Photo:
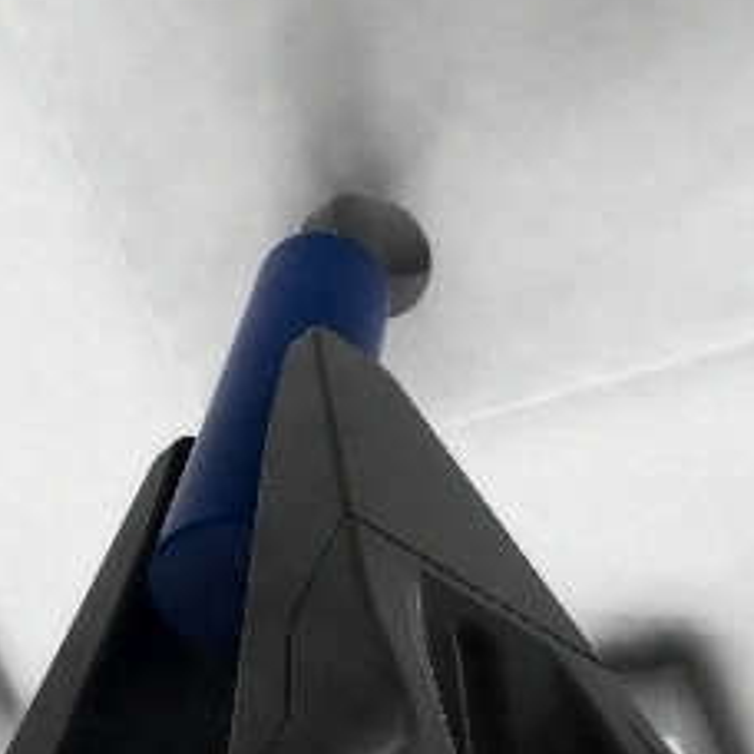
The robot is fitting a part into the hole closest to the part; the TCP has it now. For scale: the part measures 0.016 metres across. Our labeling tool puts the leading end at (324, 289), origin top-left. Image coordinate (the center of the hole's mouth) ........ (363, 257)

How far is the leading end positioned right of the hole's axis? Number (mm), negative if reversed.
-3

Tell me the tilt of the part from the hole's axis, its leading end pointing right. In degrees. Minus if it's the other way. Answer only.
-10

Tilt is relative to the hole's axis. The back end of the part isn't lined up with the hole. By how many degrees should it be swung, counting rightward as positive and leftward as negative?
-10°

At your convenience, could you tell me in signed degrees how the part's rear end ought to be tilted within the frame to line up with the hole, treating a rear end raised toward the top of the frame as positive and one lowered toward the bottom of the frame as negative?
+7°

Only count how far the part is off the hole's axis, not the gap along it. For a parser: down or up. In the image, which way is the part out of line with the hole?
down

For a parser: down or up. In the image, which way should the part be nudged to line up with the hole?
up
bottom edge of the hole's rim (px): (363, 320)
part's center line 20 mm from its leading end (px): (296, 389)
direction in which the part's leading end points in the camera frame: [0.14, -0.43, 0.89]
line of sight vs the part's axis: 33°
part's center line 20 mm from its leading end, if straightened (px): (264, 366)
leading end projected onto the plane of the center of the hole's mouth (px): (340, 268)
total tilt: 12°
